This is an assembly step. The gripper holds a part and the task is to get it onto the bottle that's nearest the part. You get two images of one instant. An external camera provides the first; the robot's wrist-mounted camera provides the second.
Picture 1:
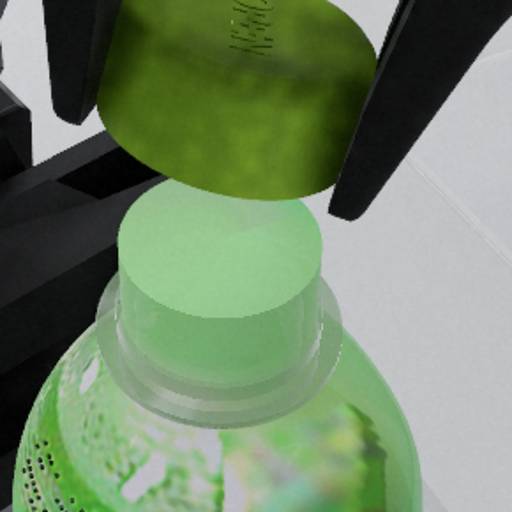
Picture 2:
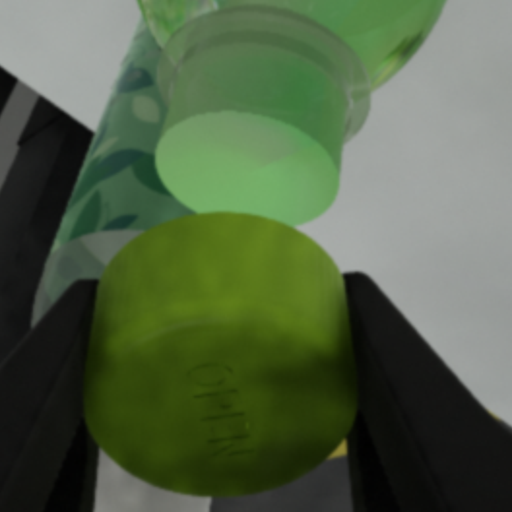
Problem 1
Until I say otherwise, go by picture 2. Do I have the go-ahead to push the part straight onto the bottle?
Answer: Not yet. Swing the part's back end 8° left and 14° away from the camera, pivoting on its leading end. Then slide it straight on.
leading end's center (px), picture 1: (223, 123)
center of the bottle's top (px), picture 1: (219, 239)
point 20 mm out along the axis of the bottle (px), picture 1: (222, 117)
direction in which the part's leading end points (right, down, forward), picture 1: [-0.21, 0.87, 0.45]
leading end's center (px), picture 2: (222, 309)
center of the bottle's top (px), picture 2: (245, 174)
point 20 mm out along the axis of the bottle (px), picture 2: (219, 311)
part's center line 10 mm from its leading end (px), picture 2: (221, 383)
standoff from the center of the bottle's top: 20 mm
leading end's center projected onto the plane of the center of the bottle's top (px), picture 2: (247, 176)
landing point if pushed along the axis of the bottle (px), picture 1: (220, 241)
